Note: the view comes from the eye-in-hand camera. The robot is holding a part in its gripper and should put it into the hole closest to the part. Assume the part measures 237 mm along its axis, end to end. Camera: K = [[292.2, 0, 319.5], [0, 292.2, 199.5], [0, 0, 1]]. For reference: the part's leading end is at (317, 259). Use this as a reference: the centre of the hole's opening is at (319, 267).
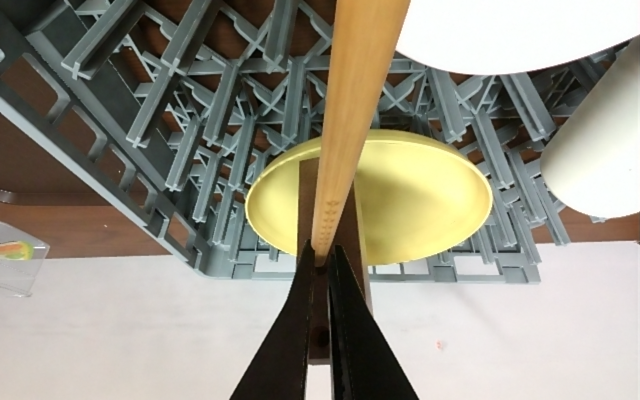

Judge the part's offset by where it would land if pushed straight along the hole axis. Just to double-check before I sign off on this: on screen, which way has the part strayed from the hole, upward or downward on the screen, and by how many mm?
Downward, 3 mm
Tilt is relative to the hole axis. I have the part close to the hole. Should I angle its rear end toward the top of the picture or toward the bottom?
Top
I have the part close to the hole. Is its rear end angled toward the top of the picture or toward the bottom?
Bottom
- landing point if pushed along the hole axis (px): (326, 272)
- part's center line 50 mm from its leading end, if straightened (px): (276, 204)
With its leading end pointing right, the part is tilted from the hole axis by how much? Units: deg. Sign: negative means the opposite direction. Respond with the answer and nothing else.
-18
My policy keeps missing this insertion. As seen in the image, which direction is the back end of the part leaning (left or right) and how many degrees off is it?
Right, 18 degrees
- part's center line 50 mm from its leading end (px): (325, 223)
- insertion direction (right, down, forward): [0.26, 0.54, 0.80]
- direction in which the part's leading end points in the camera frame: [-0.06, 0.42, 0.91]
